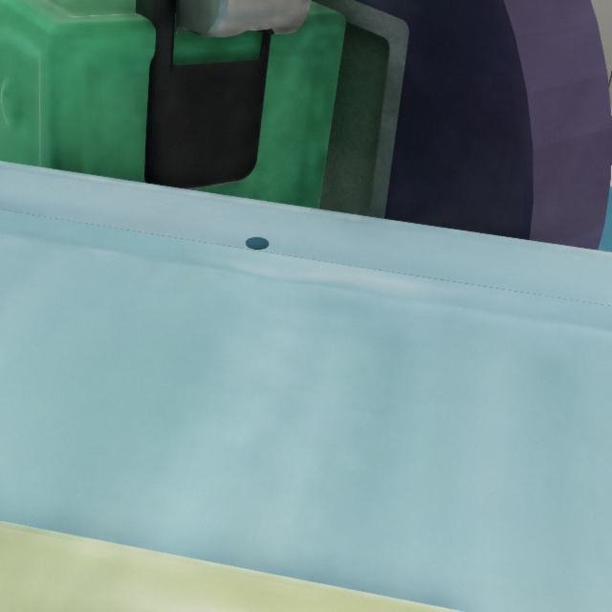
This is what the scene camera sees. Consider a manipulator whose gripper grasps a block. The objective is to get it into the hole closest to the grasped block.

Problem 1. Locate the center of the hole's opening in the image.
[281, 137]

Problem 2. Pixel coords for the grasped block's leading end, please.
[247, 113]

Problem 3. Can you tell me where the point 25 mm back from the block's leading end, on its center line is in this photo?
[137, 126]

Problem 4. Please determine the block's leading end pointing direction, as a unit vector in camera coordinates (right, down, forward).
[0.79, -0.21, 0.57]

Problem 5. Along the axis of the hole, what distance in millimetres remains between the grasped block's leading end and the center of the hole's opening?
4.6 mm

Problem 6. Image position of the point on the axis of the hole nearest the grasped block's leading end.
[262, 141]

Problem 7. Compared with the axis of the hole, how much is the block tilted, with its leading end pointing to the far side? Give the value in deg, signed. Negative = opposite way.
1

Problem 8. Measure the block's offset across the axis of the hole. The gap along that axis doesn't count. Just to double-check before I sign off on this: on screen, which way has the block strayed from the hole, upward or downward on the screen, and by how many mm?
Upward, 6.0 mm

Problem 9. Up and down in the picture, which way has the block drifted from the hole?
Up

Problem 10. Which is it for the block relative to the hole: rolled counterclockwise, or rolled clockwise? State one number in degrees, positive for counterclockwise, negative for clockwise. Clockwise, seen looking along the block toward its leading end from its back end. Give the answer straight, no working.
0

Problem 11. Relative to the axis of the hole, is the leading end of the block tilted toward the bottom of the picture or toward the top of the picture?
Down

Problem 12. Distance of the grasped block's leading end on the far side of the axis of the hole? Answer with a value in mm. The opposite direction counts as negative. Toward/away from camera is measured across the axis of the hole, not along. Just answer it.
3.3
